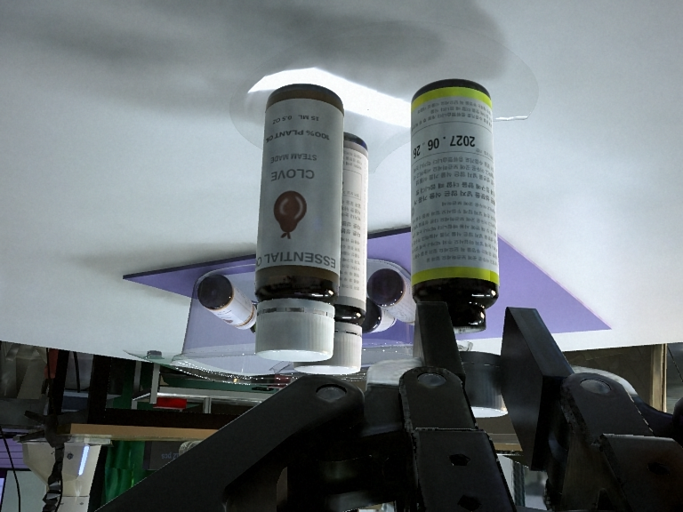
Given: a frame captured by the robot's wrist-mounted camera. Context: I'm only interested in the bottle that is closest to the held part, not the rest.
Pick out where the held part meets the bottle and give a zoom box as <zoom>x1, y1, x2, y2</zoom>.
<zoom>380, 280, 540, 440</zoom>
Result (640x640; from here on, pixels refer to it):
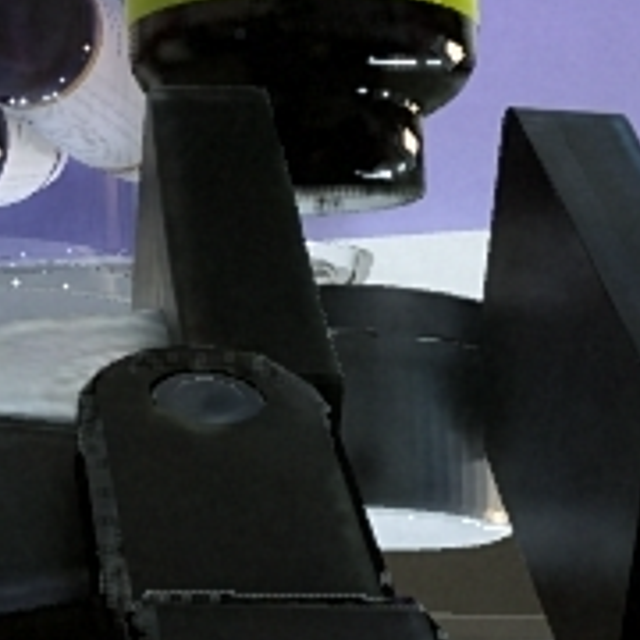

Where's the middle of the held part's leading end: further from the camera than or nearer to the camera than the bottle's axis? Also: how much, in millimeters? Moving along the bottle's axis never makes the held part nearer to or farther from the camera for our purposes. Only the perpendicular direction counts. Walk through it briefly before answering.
Leading end at (345, 315), bottle at (304, 194)
Gap along the axis ≈ 8.4 mm
Pushed straight on, it lands at (341, 188)
Its miss has a component of 5.4 px nearer to the camera
Scale that way ≈ 2.78 px/mm
Offset = 5.4 / 2.78 = 1.9 mm
=> nearer, 1.9 mm

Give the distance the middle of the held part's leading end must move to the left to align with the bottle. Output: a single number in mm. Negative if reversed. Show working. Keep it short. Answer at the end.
Leading end at (345, 315), bottle at (304, 194)
Gap along the axis ≈ 8.4 mm
Pushed straight on, it lands at (341, 188)
Its miss has a component of 37.6 px to the right
Scale that way ≈ 15.21 px/mm
Offset = 37.6 / 15.21 = 2.5 mm
=> 2.5

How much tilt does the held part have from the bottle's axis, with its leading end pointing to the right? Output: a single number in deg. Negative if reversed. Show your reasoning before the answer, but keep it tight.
Leading end at (345, 315)
10 mm back along its center line: (345, 470)
If it were straight, that would be at (349, 471)
The difference has a component of 3.7 px to the left
At about 15.81 px/mm, that's 3.7 / 15.81 = 0.2 mm
Its back end leans asin(0.2 / 10) = 1° that way, so its leading end points to the right
=> 1

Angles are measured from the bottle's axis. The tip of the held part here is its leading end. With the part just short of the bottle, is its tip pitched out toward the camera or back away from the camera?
Back away from the camera

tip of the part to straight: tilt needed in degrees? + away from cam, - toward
-3°
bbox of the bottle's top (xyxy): [184, 171, 425, 215]
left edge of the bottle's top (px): (183, 195)
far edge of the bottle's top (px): (305, 215)
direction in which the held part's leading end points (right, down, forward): [0.06, -0.94, 0.33]
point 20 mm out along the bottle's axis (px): (311, 498)
